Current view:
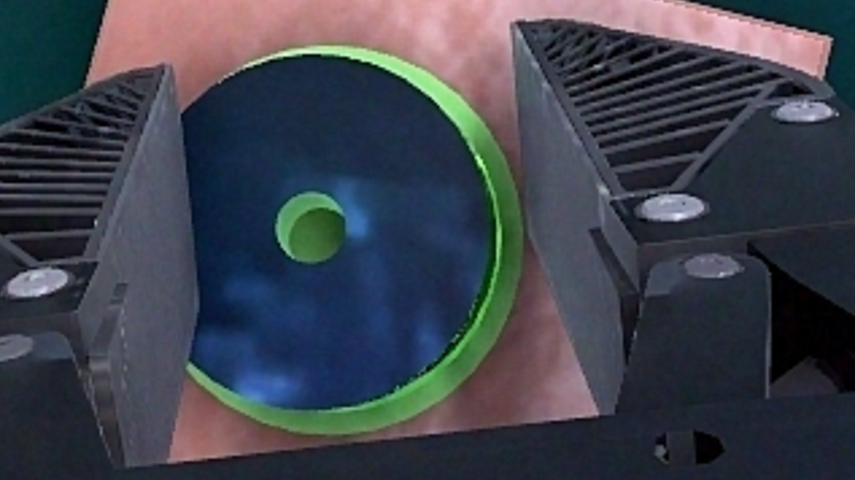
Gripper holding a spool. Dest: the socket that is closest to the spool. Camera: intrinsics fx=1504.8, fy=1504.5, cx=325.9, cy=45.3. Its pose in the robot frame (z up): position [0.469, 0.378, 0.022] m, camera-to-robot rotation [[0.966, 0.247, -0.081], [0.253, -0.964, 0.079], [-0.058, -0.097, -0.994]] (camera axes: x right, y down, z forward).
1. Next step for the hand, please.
Swing the spool's tail end 8° down in the image, pivoting on its leading end. Then slide it straight in.
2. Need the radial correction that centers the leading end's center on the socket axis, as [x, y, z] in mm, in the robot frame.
[0.6, 0.3, 0.0]
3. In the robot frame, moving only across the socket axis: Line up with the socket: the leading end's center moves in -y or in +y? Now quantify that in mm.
0 mm
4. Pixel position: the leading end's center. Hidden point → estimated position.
(321, 240)
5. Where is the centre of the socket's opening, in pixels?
(328, 237)
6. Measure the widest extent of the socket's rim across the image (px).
346 px
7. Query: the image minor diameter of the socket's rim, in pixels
339 px
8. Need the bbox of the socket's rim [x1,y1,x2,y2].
[160, 68, 500, 411]
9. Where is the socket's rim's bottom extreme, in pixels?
(328, 412)
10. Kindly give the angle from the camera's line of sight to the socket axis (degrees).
4°
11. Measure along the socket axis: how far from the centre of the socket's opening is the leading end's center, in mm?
Can't tell exactly from nearly end-on: roughly 0 to 19 mm. A look from the side would help.
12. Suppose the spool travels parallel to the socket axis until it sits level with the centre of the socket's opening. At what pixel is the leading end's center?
(323, 238)
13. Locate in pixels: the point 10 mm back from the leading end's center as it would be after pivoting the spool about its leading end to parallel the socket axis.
(316, 242)
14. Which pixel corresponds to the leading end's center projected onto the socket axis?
(326, 239)
